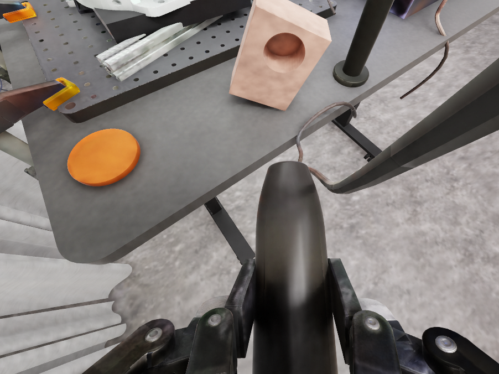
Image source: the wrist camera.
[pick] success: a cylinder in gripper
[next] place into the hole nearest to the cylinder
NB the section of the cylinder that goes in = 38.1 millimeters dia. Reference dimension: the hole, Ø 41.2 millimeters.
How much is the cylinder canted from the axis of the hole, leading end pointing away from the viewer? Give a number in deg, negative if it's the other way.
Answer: -10
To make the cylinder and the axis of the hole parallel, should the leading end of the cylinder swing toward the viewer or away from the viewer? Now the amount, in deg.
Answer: 10 deg away
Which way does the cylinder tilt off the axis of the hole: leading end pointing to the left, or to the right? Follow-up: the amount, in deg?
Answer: 0 deg
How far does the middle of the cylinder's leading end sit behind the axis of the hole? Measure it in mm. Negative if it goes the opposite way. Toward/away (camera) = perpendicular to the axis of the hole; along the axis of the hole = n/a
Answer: -7.8
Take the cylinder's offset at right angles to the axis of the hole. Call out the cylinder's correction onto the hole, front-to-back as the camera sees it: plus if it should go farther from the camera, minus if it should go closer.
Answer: +7.8 mm
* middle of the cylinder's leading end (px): (287, 166)
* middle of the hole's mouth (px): (284, 54)
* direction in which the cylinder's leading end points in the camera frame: [0.00, -0.93, 0.36]
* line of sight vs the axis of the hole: 33 deg
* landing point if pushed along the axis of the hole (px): (284, 46)
